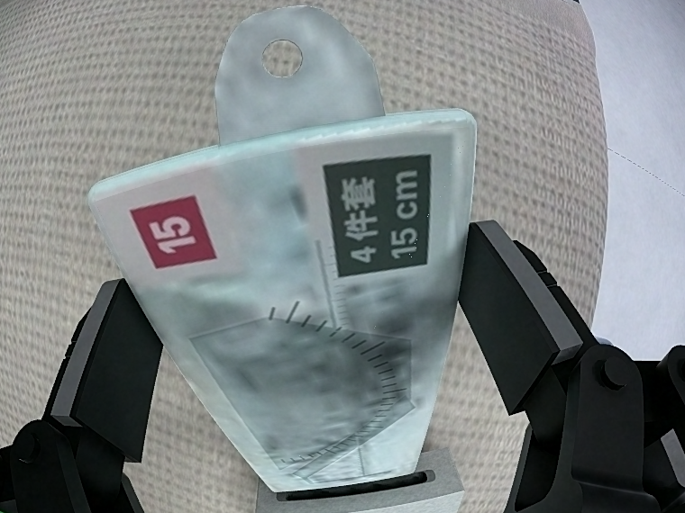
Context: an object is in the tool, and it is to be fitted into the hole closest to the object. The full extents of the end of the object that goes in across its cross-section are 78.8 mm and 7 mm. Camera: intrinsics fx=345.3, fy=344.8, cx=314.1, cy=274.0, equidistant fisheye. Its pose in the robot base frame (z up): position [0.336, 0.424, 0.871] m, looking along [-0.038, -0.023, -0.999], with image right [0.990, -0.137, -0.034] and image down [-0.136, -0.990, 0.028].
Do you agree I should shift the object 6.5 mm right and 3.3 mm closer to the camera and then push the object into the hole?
Not yet. Tilt the object's tail end 13° farther from the camera, pivoting on its leading end. Then make that move, and slide it straight in.
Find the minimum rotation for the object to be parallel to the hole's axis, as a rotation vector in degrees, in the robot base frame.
[-13, 0, 1]
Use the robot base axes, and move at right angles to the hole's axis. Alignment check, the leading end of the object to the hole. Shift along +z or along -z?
+z
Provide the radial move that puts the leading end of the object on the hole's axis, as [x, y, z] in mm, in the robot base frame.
[6.6, -1.2, 2.8]
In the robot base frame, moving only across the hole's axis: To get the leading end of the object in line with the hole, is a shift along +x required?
Yes
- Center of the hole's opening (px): (356, 488)
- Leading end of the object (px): (342, 480)
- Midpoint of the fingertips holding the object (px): (297, 273)
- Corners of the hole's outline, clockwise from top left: (284, 489), (425, 470), (428, 481), (284, 500)
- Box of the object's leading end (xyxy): [272, 463, 414, 493]
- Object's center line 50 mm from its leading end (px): (336, 447)
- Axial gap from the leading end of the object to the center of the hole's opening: 5.4 mm
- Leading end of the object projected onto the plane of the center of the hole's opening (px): (343, 485)
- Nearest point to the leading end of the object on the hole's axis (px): (355, 483)
